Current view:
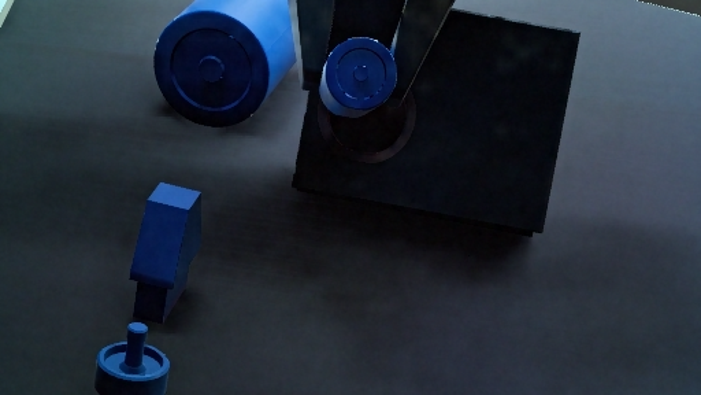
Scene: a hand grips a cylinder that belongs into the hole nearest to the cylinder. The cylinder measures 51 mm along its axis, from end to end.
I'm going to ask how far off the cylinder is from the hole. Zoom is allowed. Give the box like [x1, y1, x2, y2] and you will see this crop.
[210, 0, 420, 210]
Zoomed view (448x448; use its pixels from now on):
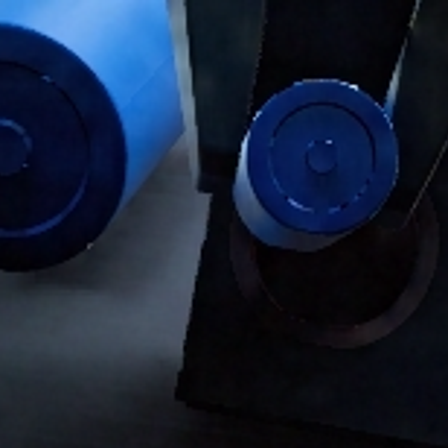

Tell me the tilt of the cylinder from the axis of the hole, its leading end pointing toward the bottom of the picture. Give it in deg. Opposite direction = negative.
0.7

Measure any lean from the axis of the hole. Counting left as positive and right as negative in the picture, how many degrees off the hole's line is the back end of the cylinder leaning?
-4.3°

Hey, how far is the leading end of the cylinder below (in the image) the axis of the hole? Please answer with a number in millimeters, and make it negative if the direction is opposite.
-6.0

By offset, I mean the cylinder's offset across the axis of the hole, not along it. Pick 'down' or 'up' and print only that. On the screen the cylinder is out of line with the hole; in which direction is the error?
up
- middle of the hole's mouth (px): (334, 242)
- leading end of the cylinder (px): (298, 183)
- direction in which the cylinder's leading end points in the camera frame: [-0.04, -0.02, 1.00]

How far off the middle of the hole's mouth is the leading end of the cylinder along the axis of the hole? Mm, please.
Unclear when looking along the axis: probably 8 to 49 mm. A look from the side would help.
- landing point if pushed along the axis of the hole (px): (303, 189)
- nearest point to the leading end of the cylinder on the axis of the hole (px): (331, 239)
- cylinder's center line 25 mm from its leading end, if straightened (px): (291, 175)
